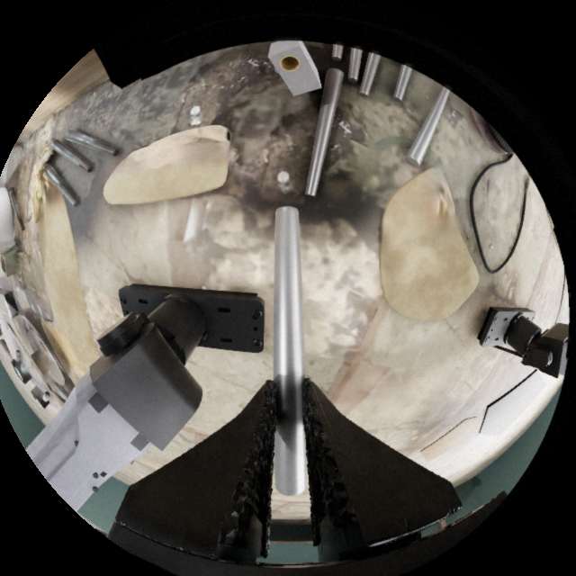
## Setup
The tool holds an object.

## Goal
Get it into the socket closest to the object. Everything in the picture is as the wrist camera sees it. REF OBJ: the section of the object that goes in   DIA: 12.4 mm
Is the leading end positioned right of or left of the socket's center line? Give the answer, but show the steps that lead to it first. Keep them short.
Leading end at [286, 209], socket at [289, 63]
Gap along the axis ≈ 142.3 mm
Pushed straight in, it lands at [287, 72]
Its miss has a component of 2.0 px left
Scale that way ≈ 1.24 px/mm
Offset = 2.0 / 1.24 = 1.6 mm
Final answer: left
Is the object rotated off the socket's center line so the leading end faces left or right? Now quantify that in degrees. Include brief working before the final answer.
Leading end at [286, 209]
50 mm back along its center line: [288, 321]
If it were straight, that would be at [286, 321]
The difference has a component of 1.9 px right
At about 2.38 px/mm, that's 1.9 / 2.38 = 0.8 mm
Its tail end leans asin(0.8 / 50) = 1° that way, so its leading end points left
Final answer: left, 1°
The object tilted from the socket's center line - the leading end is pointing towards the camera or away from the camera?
towards
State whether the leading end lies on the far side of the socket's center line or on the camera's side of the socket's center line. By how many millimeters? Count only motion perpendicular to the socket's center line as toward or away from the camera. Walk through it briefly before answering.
Leading end at [286, 209], socket at [289, 63]
Gap along the axis ≈ 142.3 mm
Pushed straight in, it lands at [287, 72]
Its miss has a component of 8.7 px away from the camera
Scale that way ≈ 0.94 px/mm
Offset = 8.7 / 0.94 = 9.3 mm
Final answer: far side, 9.3 mm
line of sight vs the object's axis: 67°
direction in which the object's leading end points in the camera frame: [-0.01, -1.00, 0.04]
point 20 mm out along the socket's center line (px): [289, 72]
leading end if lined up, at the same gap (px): [290, 199]
